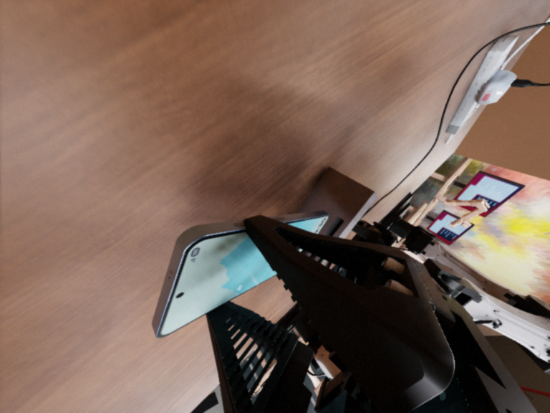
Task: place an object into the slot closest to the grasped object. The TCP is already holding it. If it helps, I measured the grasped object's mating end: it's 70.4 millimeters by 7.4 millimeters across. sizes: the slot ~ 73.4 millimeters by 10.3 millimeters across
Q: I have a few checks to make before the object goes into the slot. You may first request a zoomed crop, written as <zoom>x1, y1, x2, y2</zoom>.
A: <zoom>170, 120, 430, 380</zoom>
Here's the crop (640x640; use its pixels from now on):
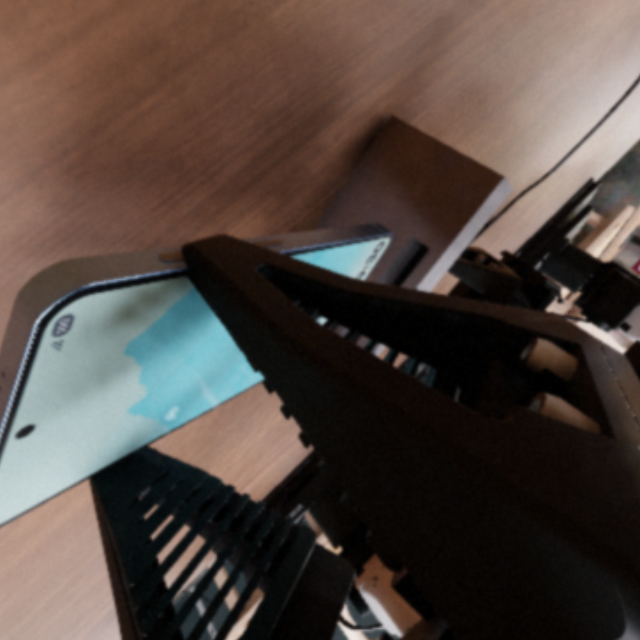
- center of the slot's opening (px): (375,301)
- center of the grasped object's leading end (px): (349,290)
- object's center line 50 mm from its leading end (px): (287,313)
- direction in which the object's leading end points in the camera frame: [0.61, -0.02, 0.79]
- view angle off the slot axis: 22.9°
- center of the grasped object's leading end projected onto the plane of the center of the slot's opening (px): (373,291)
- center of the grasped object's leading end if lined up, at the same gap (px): (350,301)
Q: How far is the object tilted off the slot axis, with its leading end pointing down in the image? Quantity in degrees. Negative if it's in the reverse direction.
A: -10.5
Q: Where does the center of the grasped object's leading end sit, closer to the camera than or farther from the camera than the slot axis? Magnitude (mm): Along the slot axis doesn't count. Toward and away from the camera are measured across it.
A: farther, 1 mm
